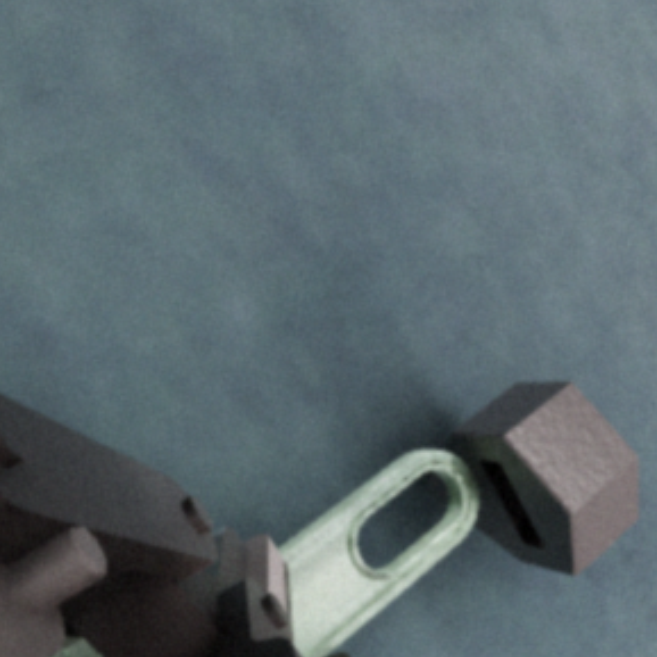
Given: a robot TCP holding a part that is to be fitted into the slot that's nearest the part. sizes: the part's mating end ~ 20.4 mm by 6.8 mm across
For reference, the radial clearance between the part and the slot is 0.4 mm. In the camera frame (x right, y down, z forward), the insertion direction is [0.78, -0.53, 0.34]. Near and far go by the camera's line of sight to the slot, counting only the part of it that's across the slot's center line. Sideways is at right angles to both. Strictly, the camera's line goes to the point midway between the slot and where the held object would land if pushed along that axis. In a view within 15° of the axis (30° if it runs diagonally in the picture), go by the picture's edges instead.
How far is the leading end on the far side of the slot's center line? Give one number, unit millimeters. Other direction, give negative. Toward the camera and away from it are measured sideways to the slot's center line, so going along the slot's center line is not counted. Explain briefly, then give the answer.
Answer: Leading end at (465, 471), slot at (512, 504)
Gap along the axis ≈ 1.6 mm
Pushed straight in, it lands at (470, 466)
Its miss has a component of 9.0 px further from the camera
Scale that way ≈ 2.0 px/mm
Offset = 9.0 / 2.0 = 4.5 mm
=> 4.5
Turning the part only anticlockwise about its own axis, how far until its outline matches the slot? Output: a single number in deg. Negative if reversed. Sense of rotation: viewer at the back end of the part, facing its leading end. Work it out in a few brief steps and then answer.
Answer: Across its leading end, its midline runs from (452, 449) to (477, 491)
Matched to the slot, that would run from (453, 449) to (476, 491)
So it's rolled about 2° anticlockwise
=> -2
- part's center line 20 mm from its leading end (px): (392, 530)
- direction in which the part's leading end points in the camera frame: [0.76, -0.54, 0.36]
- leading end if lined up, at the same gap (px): (506, 509)
